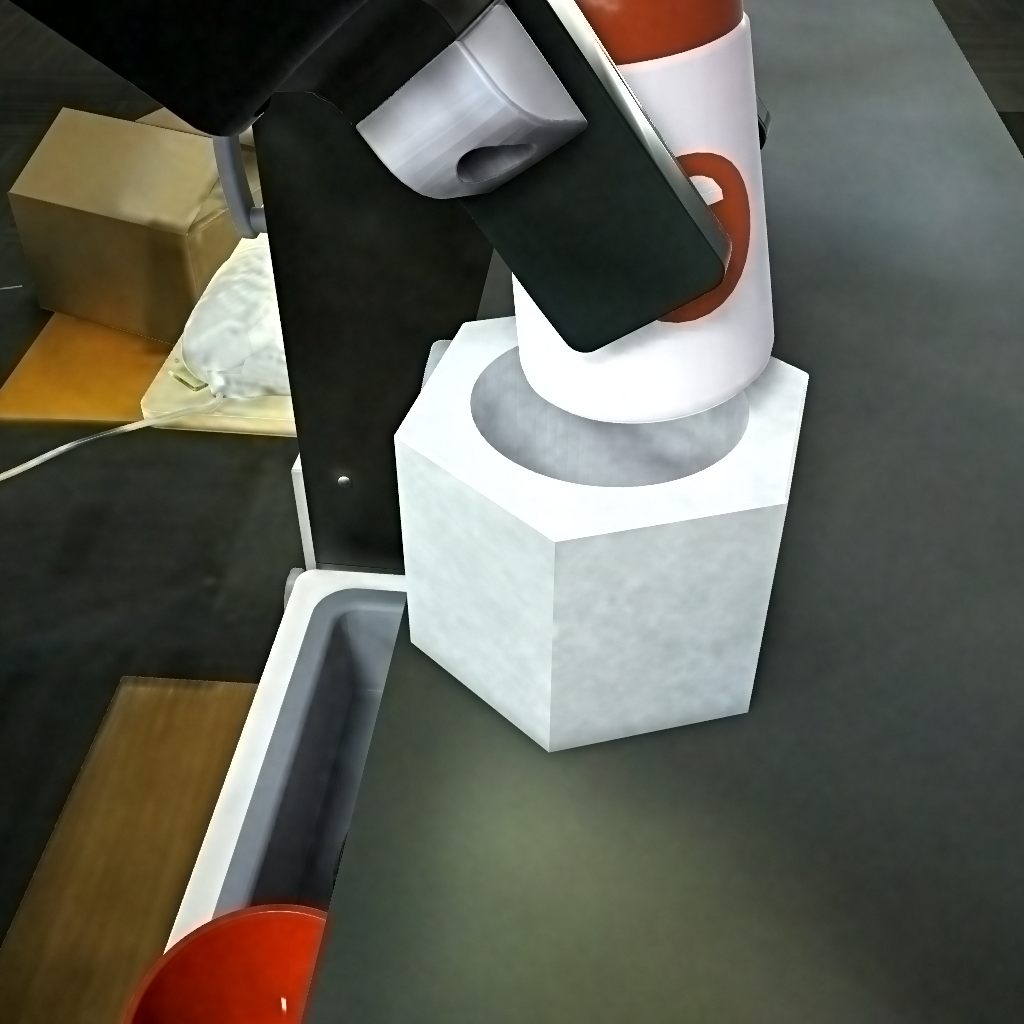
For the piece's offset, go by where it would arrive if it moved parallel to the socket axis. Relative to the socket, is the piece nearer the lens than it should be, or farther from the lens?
Farther
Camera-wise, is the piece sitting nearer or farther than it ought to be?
farther
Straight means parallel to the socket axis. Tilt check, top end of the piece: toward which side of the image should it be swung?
Right
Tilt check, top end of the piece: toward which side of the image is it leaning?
Left
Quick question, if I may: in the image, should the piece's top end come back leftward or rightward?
It should come back 8° rightward.
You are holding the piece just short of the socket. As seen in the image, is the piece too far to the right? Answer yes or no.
Yes
